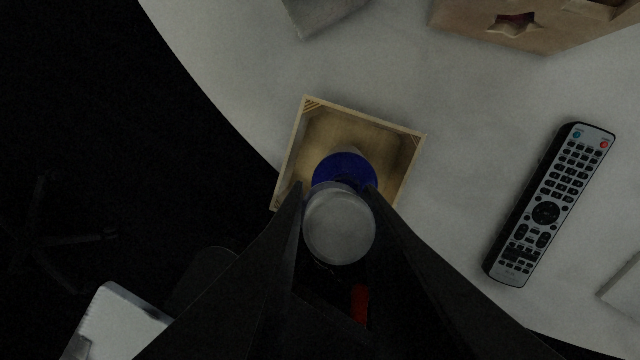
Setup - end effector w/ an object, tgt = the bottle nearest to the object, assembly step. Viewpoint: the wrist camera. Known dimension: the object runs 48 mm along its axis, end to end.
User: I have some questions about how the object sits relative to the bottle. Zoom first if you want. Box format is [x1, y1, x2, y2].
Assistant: [260, 120, 440, 300]
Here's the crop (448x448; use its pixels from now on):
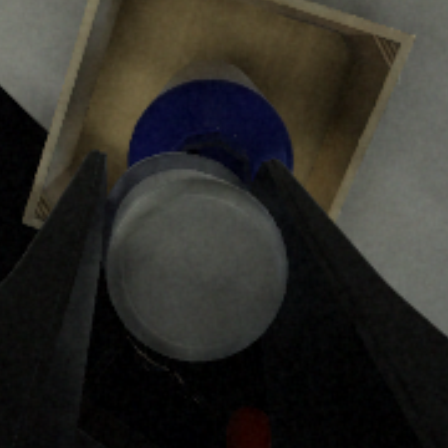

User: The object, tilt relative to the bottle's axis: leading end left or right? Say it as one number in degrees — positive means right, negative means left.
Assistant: -7

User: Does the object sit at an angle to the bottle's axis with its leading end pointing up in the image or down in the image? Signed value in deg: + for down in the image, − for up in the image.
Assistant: 11

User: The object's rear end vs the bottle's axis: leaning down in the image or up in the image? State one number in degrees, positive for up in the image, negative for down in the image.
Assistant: 11

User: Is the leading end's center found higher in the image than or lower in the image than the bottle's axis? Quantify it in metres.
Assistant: Higher, 0.0009 m

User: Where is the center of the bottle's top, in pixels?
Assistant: (209, 183)

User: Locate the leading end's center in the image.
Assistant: (173, 224)

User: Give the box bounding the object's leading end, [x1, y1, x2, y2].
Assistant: [102, 152, 244, 296]

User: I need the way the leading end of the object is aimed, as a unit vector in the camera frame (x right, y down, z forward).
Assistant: [-0.03, 0.01, 1.00]

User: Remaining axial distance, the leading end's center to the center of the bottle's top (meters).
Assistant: Hard to tell from nearly end-on: about 0.0280 to 0.0440 m. A side view would help.

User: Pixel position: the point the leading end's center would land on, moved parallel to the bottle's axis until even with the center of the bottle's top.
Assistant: (182, 179)
